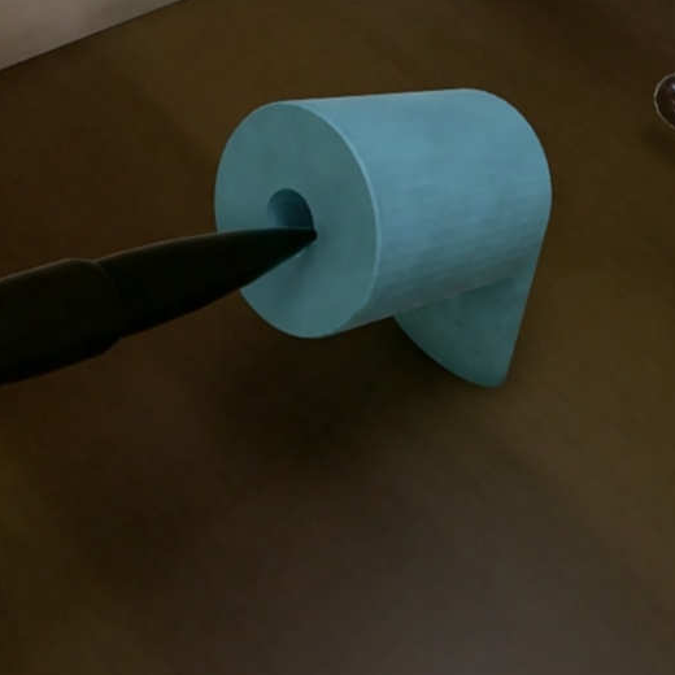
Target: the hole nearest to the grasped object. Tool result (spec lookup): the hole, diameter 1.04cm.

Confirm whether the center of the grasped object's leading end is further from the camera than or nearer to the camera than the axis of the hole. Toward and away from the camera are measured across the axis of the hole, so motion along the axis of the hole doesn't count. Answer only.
nearer

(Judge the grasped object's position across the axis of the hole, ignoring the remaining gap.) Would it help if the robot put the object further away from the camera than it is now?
Yes

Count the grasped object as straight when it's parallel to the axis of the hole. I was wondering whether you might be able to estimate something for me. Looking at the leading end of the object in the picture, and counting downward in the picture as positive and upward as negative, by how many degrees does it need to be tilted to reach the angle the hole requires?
+4.0°

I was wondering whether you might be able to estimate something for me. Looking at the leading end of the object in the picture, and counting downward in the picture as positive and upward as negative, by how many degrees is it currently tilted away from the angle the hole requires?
-4.0°
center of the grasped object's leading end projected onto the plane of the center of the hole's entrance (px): [317, 233]
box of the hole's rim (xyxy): [266, 188, 313, 256]
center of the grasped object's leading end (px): [314, 233]
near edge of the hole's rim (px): [312, 218]

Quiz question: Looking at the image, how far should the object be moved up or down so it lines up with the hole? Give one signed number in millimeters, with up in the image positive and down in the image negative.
+2.3 mm

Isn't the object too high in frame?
No
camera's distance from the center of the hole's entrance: 14.7 cm

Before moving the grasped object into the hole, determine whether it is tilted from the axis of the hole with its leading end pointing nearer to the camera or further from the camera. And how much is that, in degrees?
2.6° further
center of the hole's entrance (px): [289, 222]
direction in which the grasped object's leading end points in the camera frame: [0.60, -0.25, 0.76]
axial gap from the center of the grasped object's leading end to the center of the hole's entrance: 0.4 mm
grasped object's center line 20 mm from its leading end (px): [211, 266]
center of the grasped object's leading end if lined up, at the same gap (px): [287, 223]
